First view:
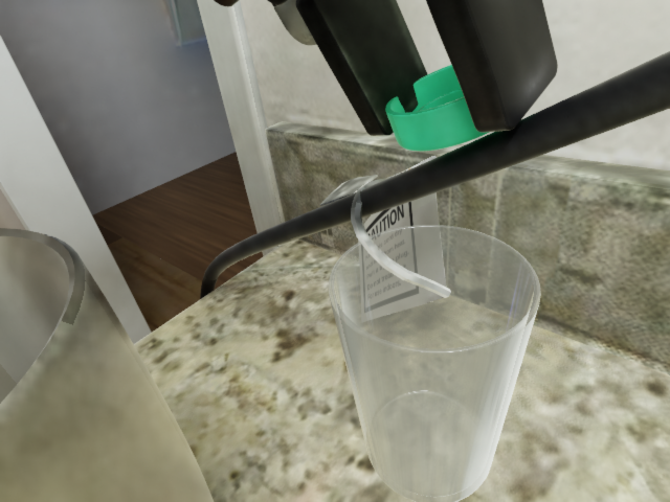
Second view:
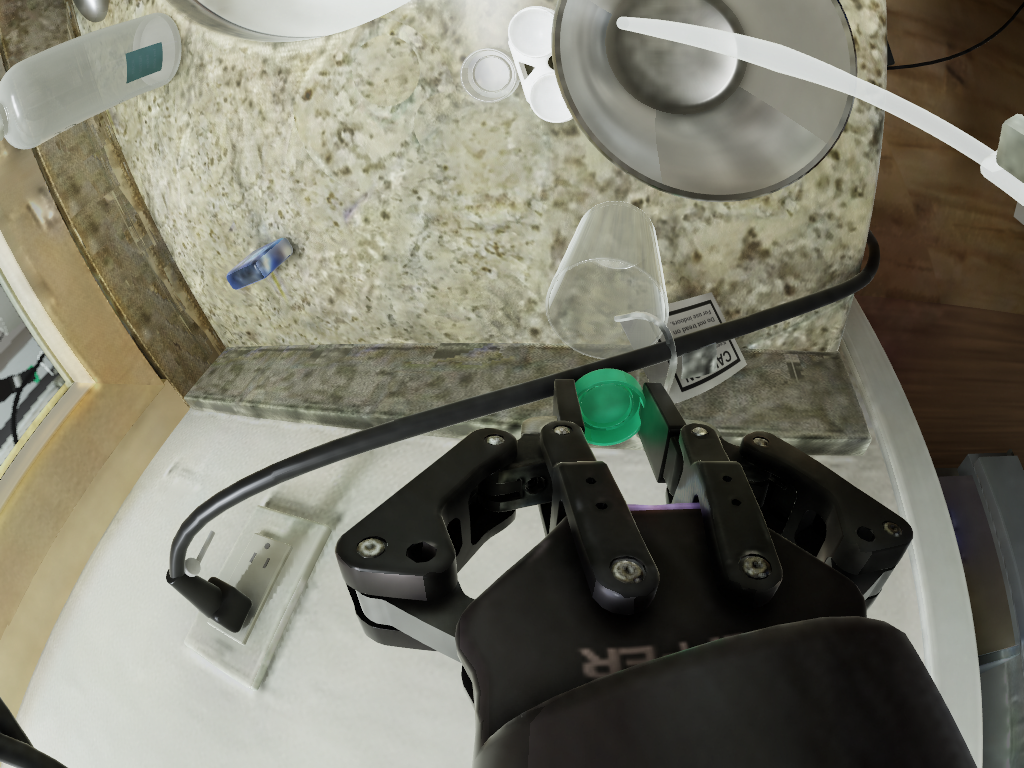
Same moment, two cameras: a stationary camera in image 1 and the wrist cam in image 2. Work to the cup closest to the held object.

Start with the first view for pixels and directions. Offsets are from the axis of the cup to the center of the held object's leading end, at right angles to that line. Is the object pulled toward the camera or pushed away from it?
pushed
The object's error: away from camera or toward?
Away from the camera.
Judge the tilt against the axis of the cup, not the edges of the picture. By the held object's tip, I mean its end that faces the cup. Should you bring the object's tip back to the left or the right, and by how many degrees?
The left, 17°
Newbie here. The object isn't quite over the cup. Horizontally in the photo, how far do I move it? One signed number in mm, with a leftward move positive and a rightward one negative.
+5.9 mm
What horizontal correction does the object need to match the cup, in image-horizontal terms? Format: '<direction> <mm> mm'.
left 5.9 mm
